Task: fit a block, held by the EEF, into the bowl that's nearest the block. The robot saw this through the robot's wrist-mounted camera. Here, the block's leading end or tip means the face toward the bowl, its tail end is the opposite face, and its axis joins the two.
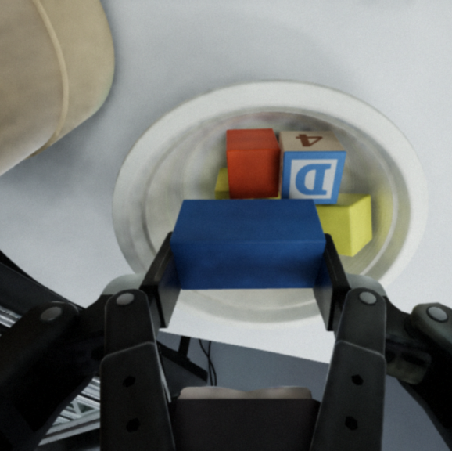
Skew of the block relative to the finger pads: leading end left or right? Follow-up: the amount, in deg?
Left, 0.7°

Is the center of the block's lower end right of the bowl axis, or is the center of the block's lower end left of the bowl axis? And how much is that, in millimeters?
Left, 10.3 mm

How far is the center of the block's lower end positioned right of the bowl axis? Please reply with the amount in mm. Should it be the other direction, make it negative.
-10.3

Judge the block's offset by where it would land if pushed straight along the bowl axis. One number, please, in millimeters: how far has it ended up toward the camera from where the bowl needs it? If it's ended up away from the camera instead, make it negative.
+16.6 mm

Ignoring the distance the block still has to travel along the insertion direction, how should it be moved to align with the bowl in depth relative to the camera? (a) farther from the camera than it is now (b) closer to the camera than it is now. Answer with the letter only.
a

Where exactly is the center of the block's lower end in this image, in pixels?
(249, 222)

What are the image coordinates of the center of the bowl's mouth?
(270, 246)

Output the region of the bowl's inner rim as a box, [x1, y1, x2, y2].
[130, 106, 411, 322]

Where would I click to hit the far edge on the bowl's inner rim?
(269, 323)

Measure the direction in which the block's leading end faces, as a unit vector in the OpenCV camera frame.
[-0.03, -0.63, 0.78]

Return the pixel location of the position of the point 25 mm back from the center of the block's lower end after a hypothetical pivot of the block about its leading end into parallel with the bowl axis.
(247, 260)

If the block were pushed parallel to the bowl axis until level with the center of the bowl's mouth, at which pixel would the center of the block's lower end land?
(249, 221)
